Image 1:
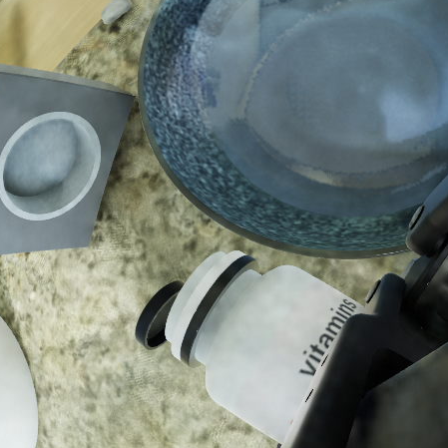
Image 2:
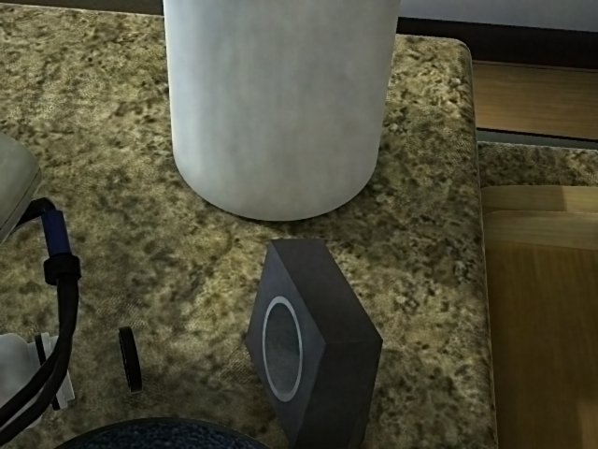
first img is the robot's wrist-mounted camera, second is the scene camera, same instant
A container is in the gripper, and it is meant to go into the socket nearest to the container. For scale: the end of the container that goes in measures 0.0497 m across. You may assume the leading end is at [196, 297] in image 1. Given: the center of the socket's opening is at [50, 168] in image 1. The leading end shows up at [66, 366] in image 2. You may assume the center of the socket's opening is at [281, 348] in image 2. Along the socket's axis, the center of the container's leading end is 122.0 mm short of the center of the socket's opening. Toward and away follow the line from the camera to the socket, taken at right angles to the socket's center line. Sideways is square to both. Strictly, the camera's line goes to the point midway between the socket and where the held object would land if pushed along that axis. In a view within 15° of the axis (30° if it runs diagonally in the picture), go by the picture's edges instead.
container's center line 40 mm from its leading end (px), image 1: [301, 362]
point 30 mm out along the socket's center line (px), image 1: [73, 190]
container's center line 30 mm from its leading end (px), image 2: [8, 383]
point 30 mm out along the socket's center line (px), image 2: [231, 351]
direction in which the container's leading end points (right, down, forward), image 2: [0.94, -0.25, 0.22]
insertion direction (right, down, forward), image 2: [0.92, -0.01, 0.39]
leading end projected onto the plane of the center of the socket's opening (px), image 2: [282, 352]
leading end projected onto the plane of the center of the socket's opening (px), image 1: [53, 163]
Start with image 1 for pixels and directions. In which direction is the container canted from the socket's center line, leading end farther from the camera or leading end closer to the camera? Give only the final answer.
closer
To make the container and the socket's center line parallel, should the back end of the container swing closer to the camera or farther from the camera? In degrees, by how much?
closer, 14 degrees
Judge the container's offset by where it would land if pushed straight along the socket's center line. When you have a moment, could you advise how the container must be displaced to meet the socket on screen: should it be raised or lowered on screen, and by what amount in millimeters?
Lowered, 2.7 mm
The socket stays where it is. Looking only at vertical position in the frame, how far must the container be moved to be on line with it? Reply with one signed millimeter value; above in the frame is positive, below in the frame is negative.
-2.7 mm
